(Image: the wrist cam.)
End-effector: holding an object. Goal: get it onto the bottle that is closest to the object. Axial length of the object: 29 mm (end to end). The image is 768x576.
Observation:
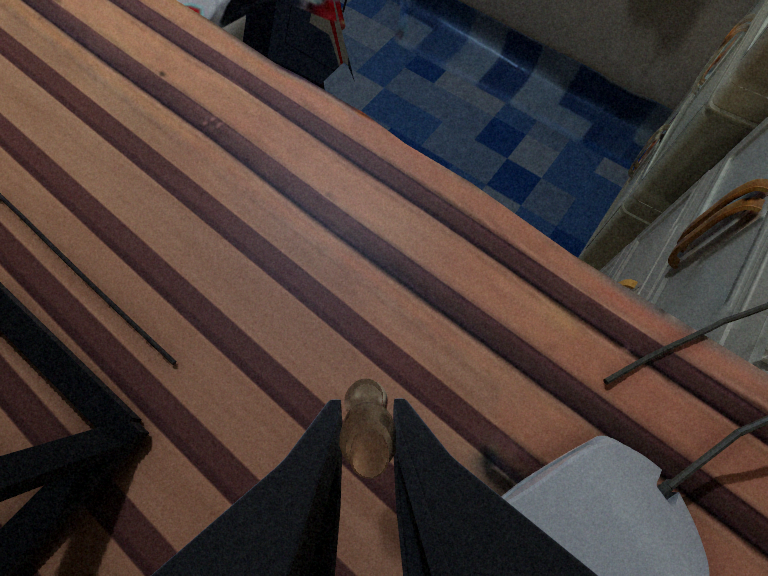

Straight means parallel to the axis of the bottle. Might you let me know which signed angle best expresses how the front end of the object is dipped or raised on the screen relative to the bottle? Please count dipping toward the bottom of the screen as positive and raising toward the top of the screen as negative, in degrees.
-15.6°
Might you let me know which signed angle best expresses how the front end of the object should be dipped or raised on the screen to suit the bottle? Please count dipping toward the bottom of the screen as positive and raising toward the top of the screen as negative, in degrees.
+15.6°
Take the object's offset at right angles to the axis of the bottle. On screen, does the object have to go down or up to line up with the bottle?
Up
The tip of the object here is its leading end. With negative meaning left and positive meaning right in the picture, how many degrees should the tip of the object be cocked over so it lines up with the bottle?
1.8°
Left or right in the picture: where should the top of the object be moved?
Left
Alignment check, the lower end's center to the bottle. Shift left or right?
Left
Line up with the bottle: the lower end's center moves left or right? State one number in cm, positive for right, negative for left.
-0.1
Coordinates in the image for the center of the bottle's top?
(365, 396)
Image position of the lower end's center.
(368, 428)
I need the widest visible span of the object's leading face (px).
54 px
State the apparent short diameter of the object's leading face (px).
52 px
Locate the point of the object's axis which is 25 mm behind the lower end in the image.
(369, 454)
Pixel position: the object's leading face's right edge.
(394, 428)
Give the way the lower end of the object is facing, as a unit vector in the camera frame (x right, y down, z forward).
[-0.04, 0.11, 0.99]
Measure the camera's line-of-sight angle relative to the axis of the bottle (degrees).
8.2°
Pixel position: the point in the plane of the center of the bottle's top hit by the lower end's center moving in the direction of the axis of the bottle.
(369, 431)
